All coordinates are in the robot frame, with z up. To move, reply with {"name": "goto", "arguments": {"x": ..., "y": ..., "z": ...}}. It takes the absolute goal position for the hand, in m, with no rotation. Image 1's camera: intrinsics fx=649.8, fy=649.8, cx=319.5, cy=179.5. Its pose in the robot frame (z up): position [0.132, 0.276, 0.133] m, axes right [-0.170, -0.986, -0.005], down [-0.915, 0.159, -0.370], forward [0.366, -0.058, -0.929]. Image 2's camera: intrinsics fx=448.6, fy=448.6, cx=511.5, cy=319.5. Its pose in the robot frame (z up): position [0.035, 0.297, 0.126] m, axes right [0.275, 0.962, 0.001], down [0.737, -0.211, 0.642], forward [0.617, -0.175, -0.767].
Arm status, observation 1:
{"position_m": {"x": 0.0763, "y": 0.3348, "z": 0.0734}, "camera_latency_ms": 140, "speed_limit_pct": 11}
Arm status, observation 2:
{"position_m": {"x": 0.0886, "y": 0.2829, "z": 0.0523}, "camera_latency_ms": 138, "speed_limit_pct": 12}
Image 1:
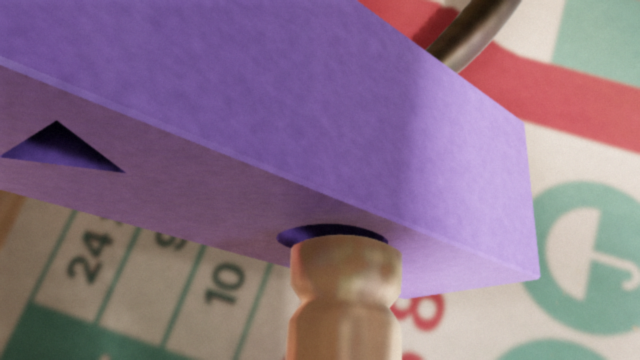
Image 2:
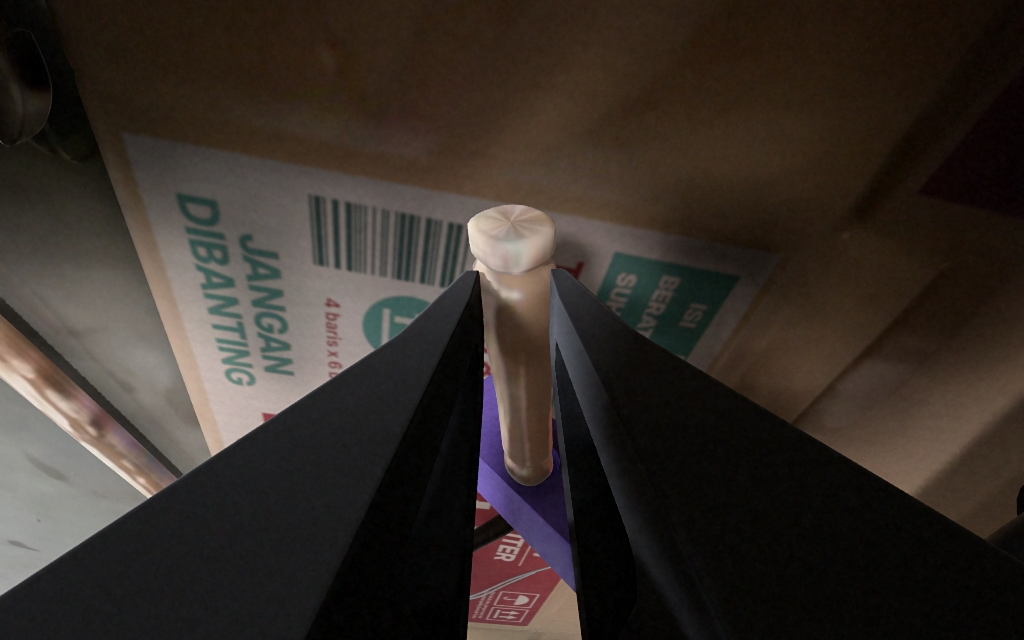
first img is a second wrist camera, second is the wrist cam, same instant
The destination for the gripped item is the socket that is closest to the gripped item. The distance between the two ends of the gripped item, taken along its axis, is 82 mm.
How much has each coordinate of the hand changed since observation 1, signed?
{"x": 0.0123, "y": -0.0519, "z": -0.0211}
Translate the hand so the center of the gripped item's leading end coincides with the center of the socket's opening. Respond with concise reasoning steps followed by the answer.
Now at {"x": 0.0886, "y": 0.2829, "z": 0.0523}
Move by {"x": 0.0022, "y": 0.0015, "z": -0.0027}
x: 0.0886 + 0.0022 = 0.0908
y: 0.2829 + 0.0015 = 0.2844
z: 0.0523 - 0.0027 = 0.0496
=> {"name": "goto", "arguments": {"x": 0.0908, "y": 0.2844, "z": 0.0496}}
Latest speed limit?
12%
